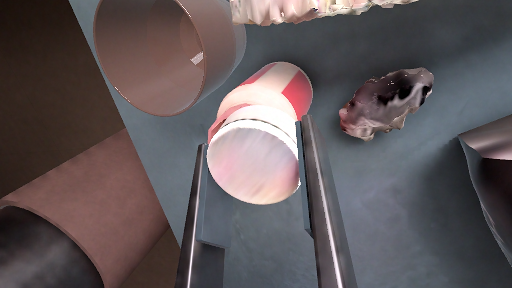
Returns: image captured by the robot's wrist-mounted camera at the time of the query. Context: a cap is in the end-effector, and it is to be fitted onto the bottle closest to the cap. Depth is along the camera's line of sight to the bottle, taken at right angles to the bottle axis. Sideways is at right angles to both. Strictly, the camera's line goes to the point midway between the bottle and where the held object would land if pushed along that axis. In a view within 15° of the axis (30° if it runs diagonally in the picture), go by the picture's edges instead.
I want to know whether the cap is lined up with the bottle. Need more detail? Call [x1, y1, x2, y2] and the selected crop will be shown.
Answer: [170, 20, 370, 220]
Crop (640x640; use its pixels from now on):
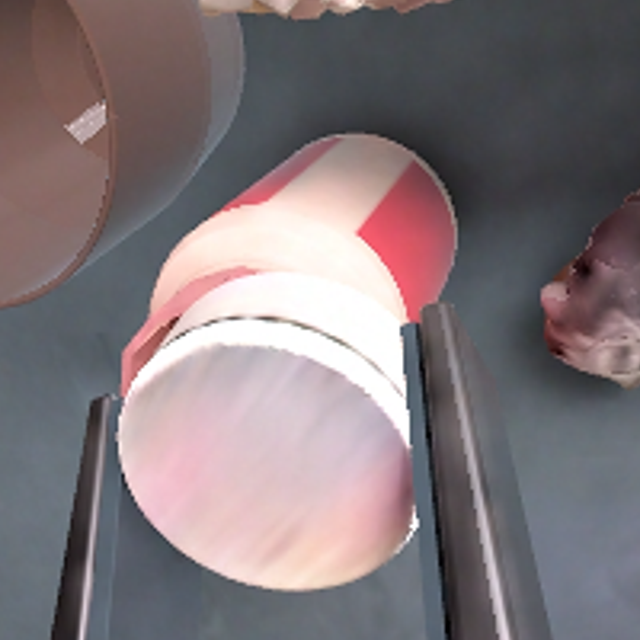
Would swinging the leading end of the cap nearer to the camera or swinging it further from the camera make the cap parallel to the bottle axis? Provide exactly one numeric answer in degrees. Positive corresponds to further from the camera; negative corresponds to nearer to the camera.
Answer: 0
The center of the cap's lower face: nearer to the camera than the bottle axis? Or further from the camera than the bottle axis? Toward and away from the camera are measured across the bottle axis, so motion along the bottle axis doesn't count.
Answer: Nearer
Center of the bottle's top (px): (221, 406)
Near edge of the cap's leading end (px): (374, 296)
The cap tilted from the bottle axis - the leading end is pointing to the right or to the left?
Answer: Left
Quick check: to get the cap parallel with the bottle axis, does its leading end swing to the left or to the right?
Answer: Right
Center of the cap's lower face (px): (296, 399)
